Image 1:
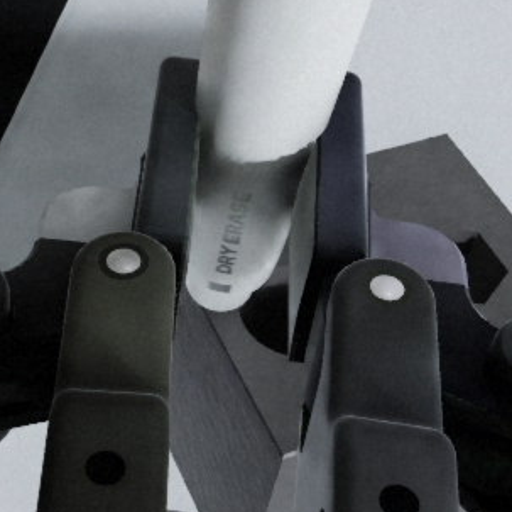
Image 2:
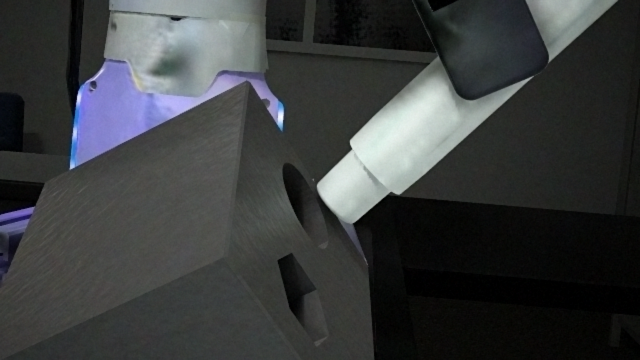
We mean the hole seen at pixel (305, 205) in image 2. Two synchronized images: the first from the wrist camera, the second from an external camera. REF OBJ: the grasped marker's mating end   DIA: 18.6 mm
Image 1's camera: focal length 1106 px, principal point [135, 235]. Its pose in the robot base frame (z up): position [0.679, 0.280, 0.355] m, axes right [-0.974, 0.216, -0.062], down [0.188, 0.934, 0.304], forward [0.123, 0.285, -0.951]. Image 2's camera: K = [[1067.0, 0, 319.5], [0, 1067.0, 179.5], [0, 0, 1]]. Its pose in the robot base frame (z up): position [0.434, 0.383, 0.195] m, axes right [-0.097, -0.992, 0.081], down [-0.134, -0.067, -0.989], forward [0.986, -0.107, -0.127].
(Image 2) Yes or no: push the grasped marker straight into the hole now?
No. Swing the grasped marker's tail end 17° toward the bottom of the picture, pivoting on its leading end. Move the grasped marker 3 mm toward the top of the picture and 15 mm nearer to the camera. Then slide it straight in.
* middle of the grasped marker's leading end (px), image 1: [219, 280]
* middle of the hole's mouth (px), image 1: [295, 309]
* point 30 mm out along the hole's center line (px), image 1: [325, 201]
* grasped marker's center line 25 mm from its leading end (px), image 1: [232, 225]
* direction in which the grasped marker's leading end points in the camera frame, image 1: [-0.02, 0.41, 0.91]
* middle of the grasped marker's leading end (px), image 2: [333, 205]
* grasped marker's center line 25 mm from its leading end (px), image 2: [408, 136]
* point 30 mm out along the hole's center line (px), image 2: [422, 151]
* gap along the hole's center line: 2 mm
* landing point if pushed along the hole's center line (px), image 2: [325, 208]
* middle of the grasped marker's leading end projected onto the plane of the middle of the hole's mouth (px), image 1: [218, 287]
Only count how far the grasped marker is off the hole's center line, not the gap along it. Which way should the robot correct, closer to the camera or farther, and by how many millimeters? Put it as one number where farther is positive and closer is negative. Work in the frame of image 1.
-1 mm
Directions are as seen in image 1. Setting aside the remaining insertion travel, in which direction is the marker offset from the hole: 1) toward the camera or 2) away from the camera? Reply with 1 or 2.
2
